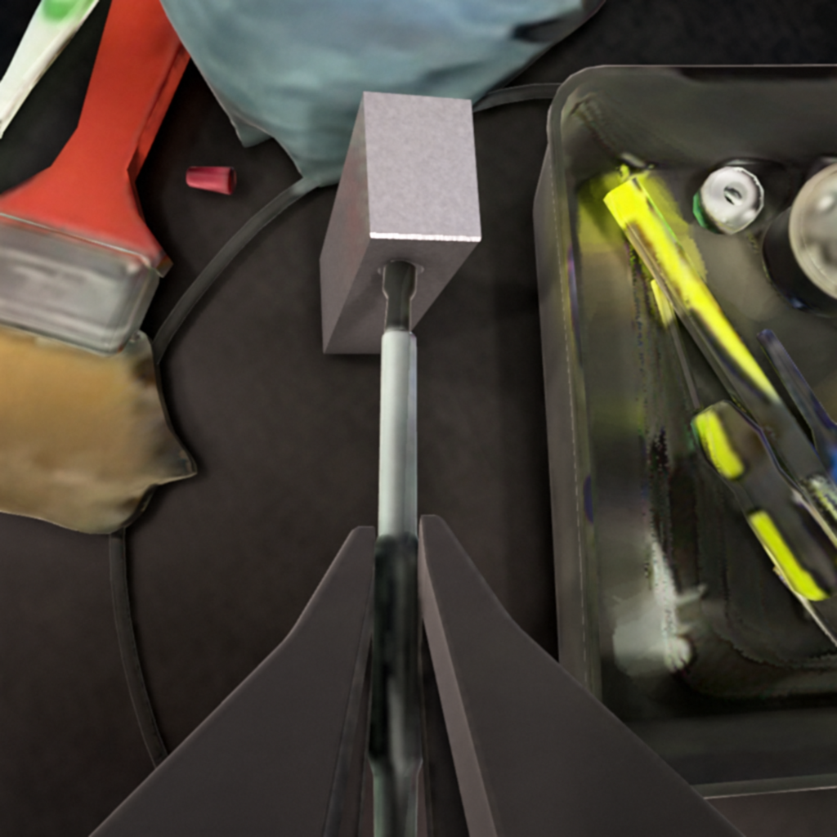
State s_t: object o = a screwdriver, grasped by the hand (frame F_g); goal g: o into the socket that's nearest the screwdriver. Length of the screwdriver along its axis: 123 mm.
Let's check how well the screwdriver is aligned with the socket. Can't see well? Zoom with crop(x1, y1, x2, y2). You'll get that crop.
crop(300, 180, 540, 420)
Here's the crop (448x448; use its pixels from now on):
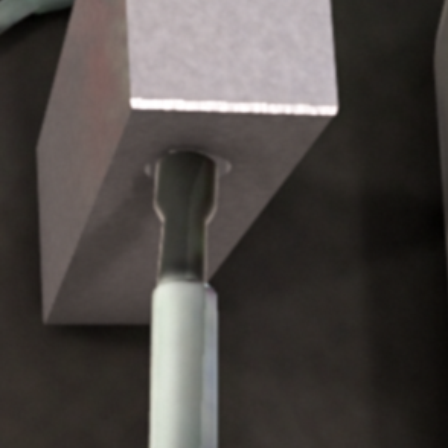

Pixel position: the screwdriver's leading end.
(187, 162)

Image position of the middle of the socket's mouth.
(188, 169)

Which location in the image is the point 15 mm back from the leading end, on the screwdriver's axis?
(185, 300)

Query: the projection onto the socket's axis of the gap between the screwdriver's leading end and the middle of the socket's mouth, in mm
1.0 mm

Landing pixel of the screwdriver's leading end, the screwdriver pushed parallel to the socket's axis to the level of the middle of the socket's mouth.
(186, 153)

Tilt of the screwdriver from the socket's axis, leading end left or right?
Right

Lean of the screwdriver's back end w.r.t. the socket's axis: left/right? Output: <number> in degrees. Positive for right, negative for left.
-3

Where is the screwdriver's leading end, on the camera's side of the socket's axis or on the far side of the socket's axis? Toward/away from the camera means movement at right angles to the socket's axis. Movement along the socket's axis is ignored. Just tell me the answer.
Camera's side

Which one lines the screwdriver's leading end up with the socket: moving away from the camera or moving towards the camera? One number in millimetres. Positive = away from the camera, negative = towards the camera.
4.4

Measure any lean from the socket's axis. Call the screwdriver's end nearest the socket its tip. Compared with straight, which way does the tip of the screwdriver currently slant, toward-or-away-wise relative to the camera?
Away from the camera

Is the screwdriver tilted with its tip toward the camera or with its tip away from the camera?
It's tilted 12° with its tip away from the camera.
